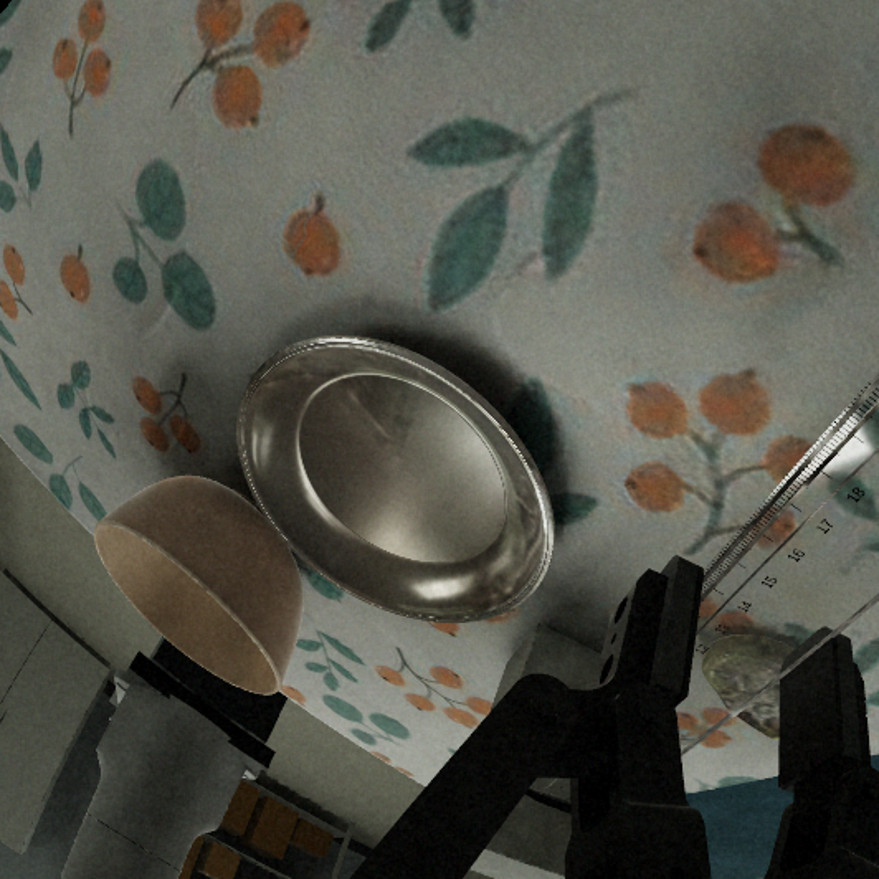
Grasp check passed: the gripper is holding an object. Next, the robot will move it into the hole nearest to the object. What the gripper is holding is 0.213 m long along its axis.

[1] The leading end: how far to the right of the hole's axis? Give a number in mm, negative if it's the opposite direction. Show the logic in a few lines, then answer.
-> Leading end at (561, 800), hole at (558, 803)
Gap along the axis ≈ 4.2 mm
Pushed straight in, it lands at (557, 802)
Its miss has a component of 0.7 px to the left
Scale that way ≈ 2.26 px/mm
Offset = 0.7 / 2.26 = 0.3 mm
Answer: -0.3
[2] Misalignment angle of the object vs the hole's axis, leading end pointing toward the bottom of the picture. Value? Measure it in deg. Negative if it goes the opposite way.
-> 2
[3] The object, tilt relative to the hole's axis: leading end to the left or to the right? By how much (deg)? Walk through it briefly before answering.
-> Leading end at (561, 800)
50 mm back along its center line: (608, 758)
If it were straight, that would be at (619, 765)
The difference has a component of 11.7 px to the left
At about 2.65 px/mm, that's 11.7 / 2.65 = 4.4 mm
Its tail end leans asin(4.4 / 50) = 5° that way, so its leading end points to the right
Answer: 5° right
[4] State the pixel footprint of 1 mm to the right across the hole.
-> 2.3
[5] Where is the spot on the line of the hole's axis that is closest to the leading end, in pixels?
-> (562, 800)
